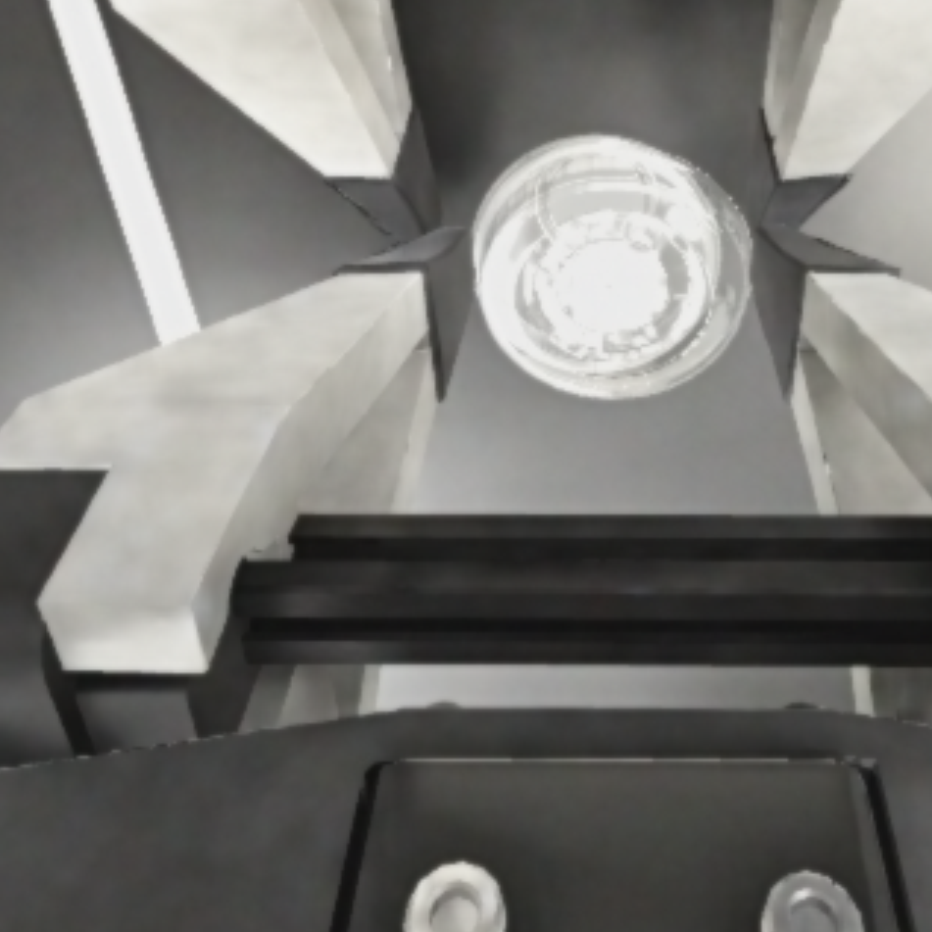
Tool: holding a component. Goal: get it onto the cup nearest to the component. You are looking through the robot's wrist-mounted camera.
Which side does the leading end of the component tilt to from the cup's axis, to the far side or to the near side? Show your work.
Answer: Leading end at (612, 271)
10 mm back along its center line: (612, 306)
If it were straight, that would be at (613, 294)
The difference has a component of 12.6 px to the far side
At about 5.86 px/mm, that's 12.6 / 5.86 = 2.2 mm
Its back end leans asin(2.2 / 10) = 13° that way, so its leading end points to the near side
=> near side
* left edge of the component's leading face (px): (469, 271)
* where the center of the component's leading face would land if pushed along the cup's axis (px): (612, 259)
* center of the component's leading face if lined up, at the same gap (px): (595, 271)
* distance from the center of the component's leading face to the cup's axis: 3.0 mm
